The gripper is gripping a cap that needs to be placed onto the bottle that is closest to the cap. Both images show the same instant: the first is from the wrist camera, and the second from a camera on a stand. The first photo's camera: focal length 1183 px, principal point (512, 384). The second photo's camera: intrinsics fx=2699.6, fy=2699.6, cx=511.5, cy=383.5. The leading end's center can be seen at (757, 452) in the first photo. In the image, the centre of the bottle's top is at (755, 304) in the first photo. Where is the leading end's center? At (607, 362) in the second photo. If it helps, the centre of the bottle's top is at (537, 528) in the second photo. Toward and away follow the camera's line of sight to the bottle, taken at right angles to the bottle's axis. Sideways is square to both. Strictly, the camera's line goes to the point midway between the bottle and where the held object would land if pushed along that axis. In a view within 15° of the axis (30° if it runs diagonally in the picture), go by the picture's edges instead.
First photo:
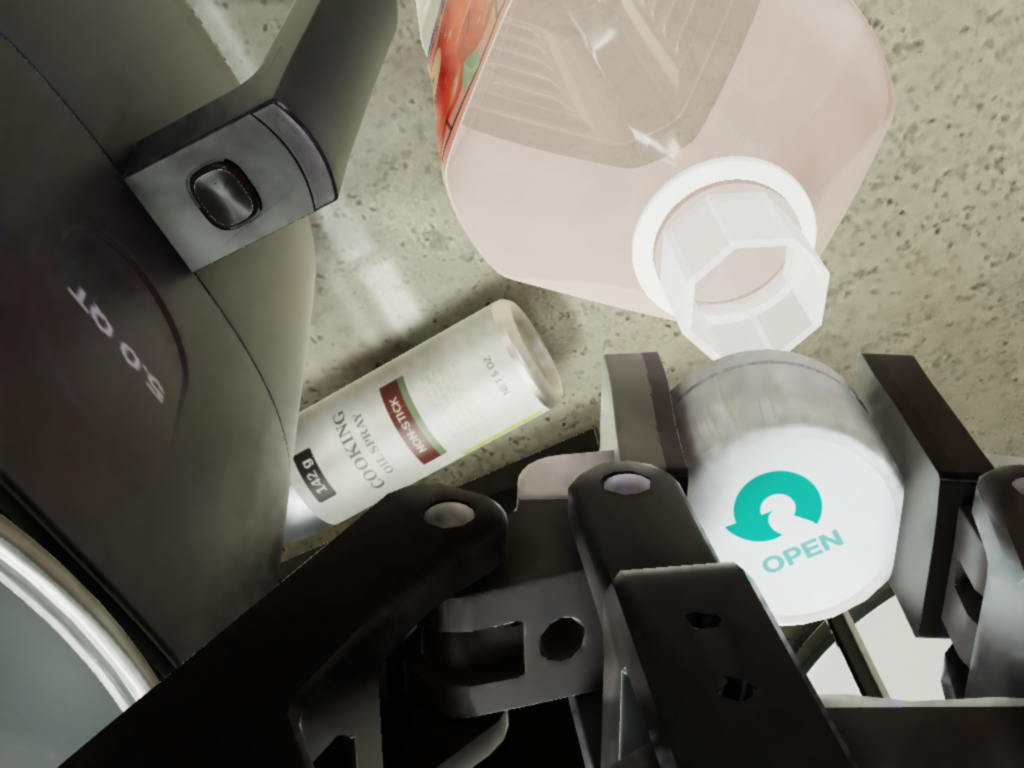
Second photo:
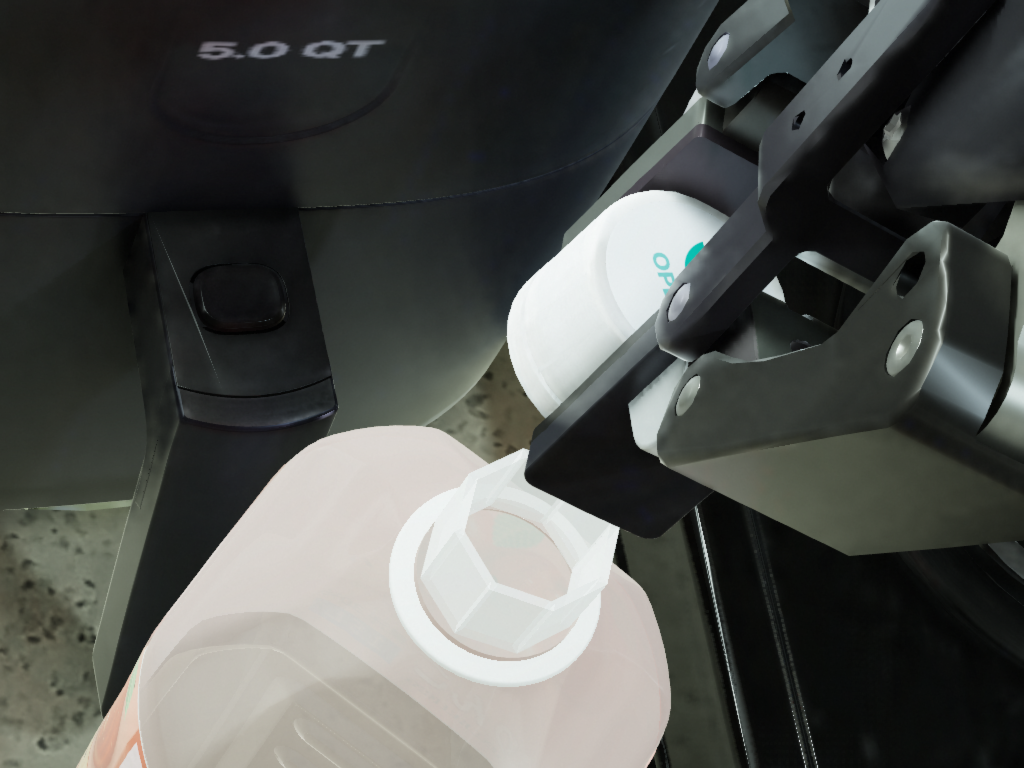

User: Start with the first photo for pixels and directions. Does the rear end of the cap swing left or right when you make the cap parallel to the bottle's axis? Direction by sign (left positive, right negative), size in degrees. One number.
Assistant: -3

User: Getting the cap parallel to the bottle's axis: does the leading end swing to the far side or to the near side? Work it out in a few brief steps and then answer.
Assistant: Leading end at (757, 452)
20 mm back along its center line: (782, 528)
If it were straight, that would be at (802, 548)
The difference has a component of 23.8 px to the near side
At about 5.77 px/mm, that's 23.8 / 5.77 = 4.1 mm
Its rear end leans asin(4.1 / 20) = 12° that way, so its leading end points to the far side
Answer: near side
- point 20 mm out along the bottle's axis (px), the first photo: (793, 371)
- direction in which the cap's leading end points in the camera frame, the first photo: [0.03, -0.42, 0.91]
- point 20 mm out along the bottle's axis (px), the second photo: (583, 472)
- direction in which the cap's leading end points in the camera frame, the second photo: [-0.48, 0.49, 0.73]
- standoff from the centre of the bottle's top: 34.1 mm
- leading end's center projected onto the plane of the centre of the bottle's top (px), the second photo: (527, 466)
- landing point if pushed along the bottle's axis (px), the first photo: (698, 326)

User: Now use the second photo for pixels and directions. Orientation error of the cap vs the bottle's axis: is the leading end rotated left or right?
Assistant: left

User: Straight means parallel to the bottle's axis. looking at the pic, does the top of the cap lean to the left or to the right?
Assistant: right

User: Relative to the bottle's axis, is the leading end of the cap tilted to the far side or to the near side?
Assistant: near side

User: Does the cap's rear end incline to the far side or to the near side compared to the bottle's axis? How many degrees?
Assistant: 11° to the far side

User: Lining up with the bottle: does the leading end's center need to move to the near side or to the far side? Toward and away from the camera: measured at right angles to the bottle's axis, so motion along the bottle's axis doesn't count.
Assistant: near side

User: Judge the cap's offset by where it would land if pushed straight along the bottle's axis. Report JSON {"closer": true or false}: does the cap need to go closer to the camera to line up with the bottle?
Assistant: {"closer": true}
